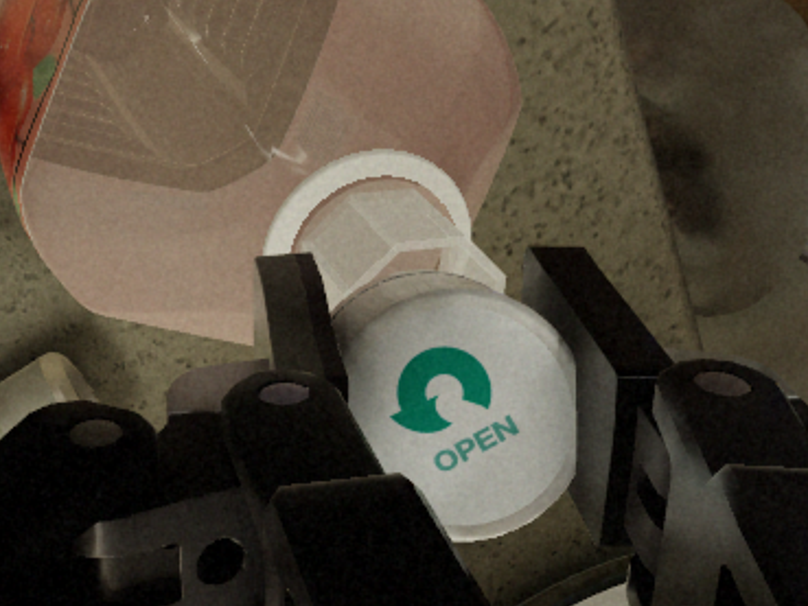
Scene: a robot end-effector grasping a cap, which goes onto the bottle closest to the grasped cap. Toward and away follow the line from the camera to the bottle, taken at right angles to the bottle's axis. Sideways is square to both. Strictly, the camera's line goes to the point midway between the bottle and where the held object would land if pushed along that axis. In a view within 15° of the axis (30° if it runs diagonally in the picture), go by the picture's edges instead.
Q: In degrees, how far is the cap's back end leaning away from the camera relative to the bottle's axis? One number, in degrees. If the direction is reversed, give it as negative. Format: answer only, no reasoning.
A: -25
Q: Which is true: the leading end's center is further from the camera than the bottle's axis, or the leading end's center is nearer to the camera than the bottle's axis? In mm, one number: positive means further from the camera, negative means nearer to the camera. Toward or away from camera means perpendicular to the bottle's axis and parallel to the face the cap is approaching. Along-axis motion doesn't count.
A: 1.7
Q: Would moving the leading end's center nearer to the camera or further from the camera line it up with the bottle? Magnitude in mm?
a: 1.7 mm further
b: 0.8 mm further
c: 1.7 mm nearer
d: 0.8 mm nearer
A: c
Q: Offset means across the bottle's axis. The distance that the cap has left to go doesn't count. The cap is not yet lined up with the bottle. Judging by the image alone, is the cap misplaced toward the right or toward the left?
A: Toward the left
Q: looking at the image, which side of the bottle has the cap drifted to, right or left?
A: left
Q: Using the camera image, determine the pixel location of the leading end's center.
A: (421, 388)
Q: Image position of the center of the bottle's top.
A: (423, 317)
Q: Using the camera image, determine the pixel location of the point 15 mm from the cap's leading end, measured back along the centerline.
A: (443, 410)
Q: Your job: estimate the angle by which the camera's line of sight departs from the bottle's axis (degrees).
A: 37
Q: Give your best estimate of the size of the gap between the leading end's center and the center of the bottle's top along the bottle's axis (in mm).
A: 9.0
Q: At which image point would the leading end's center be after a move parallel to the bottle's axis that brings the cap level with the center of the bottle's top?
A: (394, 355)
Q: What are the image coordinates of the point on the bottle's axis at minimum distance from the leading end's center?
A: (452, 349)
